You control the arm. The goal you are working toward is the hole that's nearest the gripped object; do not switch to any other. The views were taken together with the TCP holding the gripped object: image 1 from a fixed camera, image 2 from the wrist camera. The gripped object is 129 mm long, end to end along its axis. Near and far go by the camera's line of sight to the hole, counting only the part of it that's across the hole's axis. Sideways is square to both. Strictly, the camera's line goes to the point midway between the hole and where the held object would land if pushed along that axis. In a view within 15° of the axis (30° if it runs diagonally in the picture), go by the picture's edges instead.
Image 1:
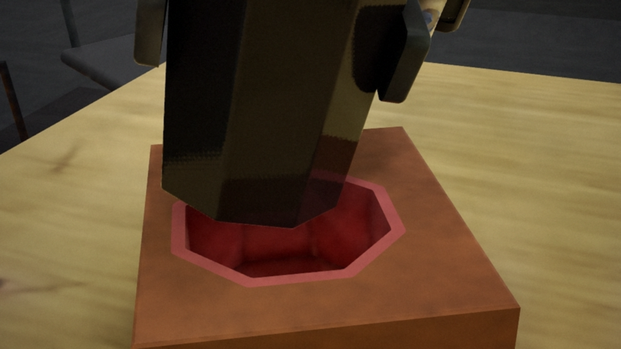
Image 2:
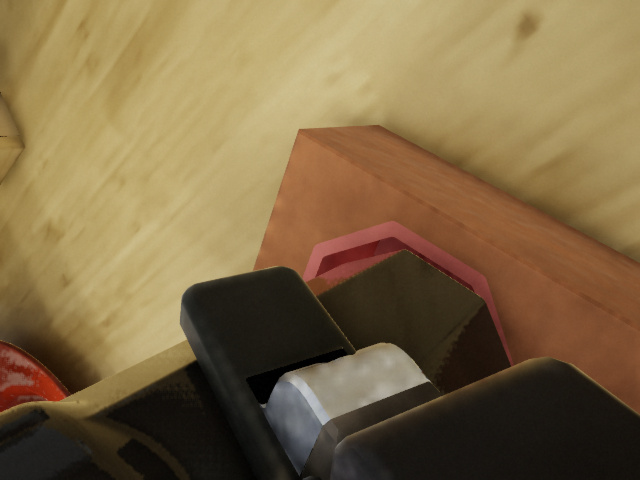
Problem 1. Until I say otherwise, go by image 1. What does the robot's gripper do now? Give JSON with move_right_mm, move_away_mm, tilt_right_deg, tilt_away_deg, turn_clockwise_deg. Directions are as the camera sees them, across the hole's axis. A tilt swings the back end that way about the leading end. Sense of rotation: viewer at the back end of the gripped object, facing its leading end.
{"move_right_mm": 10.4, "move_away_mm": -7.4, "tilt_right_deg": -12, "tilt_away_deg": -1, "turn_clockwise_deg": 0}
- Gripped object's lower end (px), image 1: (248, 183)
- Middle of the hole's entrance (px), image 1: (285, 217)
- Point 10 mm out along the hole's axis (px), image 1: (284, 187)
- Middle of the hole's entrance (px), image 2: (388, 348)
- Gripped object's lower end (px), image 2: (413, 348)
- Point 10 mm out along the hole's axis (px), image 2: (369, 361)
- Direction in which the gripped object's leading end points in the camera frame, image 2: [0.65, -0.36, 0.67]
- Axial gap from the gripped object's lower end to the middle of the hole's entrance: 8.1 mm
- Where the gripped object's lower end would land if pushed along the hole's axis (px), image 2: (427, 337)
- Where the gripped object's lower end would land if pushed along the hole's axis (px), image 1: (249, 206)
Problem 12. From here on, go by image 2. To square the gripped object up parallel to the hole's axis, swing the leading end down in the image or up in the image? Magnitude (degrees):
5 deg down
